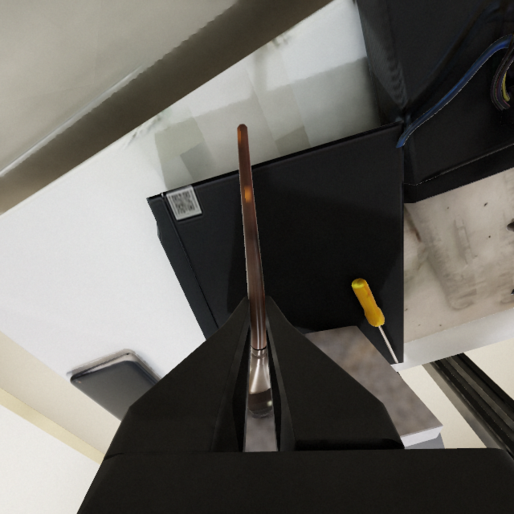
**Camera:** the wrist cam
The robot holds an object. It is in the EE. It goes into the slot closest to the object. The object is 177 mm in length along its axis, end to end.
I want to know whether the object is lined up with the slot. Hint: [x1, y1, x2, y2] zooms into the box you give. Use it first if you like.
[210, 340, 330, 460]
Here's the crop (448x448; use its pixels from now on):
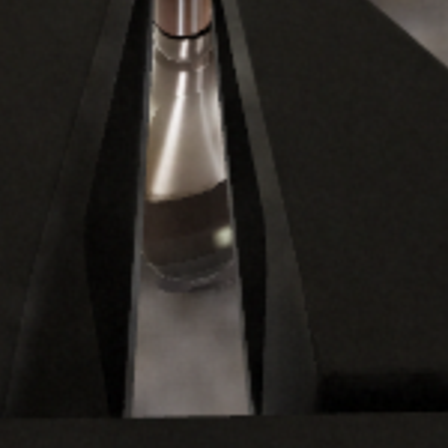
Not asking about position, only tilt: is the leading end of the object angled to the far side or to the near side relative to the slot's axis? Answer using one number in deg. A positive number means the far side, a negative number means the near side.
1
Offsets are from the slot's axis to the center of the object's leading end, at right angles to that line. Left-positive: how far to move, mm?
-1.5 mm
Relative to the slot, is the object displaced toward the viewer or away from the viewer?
Toward the viewer
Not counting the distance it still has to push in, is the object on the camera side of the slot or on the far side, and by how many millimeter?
On the camera side, 3.7 mm.
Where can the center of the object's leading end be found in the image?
(203, 276)
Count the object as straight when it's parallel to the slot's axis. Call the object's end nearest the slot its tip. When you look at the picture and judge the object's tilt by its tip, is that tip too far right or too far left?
The tip is too far right.
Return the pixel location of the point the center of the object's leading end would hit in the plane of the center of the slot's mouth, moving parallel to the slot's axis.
(203, 290)
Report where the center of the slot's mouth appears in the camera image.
(210, 269)
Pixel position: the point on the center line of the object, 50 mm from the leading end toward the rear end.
(190, 101)
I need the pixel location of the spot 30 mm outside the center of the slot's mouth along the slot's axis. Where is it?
(209, 171)
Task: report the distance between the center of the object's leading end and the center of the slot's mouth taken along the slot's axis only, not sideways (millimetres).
4.4 mm
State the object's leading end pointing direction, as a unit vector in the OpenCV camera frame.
[0.05, 0.90, 0.43]
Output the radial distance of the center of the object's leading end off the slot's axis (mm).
4.0 mm
